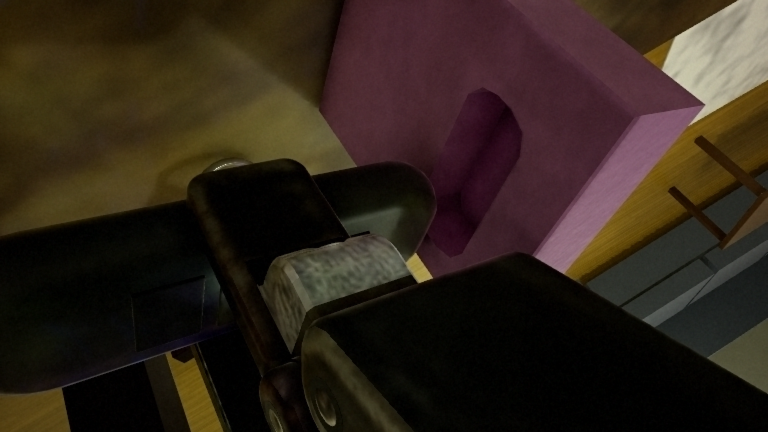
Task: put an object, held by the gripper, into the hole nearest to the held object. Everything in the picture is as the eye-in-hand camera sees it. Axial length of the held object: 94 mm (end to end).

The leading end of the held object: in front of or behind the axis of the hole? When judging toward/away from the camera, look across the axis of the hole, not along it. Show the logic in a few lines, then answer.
Leading end at [421, 216], hole at [463, 179]
Gap along the axis ≈ 1.0 mm
Pushed straight in, it lands at [424, 215]
Its miss has a component of 46.5 px away from the viewer
Scale that way ≈ 2.64 px/mm
Offset = 46.5 / 2.64 = 17.6 mm
Answer: Behind

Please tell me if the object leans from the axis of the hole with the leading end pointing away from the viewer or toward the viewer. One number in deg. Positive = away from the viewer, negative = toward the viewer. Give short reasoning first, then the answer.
Leading end at [421, 216]
50 mm back along its center line: [222, 269]
If it were straight, that would be at [220, 264]
The difference has a component of 0.6 px toward the viewer
At about 1.27 px/mm, that's 0.6 / 1.27 = 0.5 mm
Its tail end leans asin(0.5 / 50) = 1° that way, so its leading end points away from the viewer
Answer: 1

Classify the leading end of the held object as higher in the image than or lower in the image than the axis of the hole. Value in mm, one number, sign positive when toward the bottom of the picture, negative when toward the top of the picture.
6.0
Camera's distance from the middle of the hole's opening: 12.0 cm
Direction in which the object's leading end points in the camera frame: [0.82, -0.21, 0.53]
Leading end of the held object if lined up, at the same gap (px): [460, 180]
